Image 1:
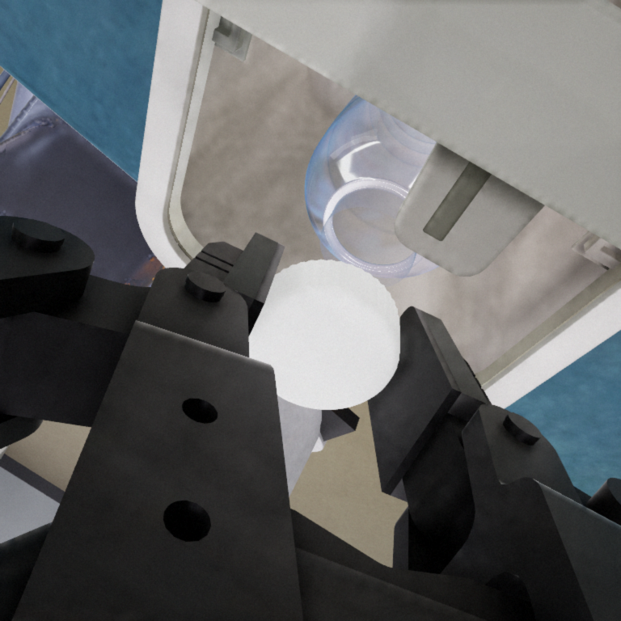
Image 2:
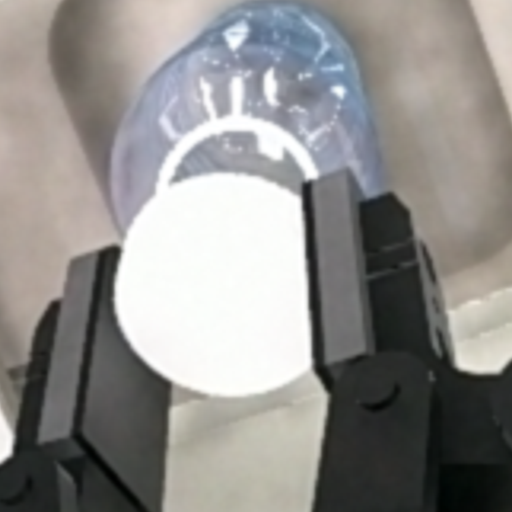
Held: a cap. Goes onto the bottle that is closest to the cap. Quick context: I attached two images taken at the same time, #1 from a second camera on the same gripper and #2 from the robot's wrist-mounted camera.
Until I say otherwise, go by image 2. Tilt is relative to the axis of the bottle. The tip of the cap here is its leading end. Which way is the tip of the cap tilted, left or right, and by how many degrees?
Right, 2 degrees
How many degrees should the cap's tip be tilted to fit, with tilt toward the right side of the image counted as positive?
-2°
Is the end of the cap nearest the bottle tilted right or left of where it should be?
right
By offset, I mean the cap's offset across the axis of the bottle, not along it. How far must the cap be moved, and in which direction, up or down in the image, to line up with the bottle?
1 mm up
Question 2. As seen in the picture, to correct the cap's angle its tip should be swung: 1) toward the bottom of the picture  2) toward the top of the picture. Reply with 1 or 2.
1
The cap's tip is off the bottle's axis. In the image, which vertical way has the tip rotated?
Up
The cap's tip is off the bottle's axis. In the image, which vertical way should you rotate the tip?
Down
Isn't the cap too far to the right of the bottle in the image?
Yes
